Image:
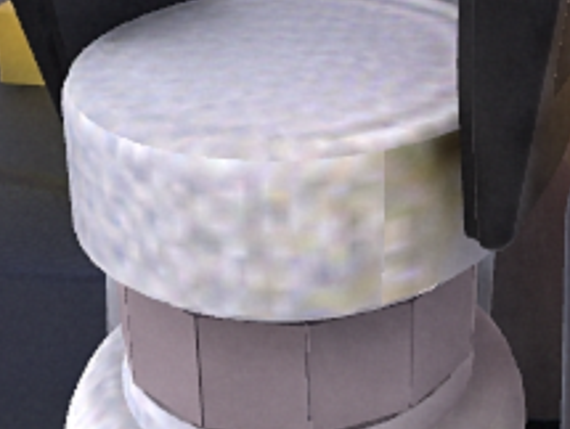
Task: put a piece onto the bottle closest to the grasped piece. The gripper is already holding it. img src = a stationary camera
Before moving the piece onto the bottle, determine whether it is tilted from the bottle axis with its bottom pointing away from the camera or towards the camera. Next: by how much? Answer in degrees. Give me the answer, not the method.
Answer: away, 1 degree
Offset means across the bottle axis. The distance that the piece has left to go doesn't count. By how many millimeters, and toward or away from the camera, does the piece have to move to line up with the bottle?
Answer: 2.0 mm away from the camera.
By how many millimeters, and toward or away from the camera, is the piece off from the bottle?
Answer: 2.0 mm toward the camera.
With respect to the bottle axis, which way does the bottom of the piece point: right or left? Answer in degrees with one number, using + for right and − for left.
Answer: 1
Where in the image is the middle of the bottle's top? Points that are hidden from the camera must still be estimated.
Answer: [299, 217]
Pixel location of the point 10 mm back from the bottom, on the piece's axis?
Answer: [297, 91]
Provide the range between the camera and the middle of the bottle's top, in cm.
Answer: 8.9 cm
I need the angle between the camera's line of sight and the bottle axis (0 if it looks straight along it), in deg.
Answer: 61 degrees
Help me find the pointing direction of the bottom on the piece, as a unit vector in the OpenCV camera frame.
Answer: [-0.01, 0.94, 0.34]
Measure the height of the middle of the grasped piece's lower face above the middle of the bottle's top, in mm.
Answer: 2.7 mm
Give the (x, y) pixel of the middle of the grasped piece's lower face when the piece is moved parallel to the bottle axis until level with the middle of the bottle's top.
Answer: [302, 228]
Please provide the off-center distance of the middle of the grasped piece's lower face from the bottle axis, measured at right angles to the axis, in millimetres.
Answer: 2.0 mm
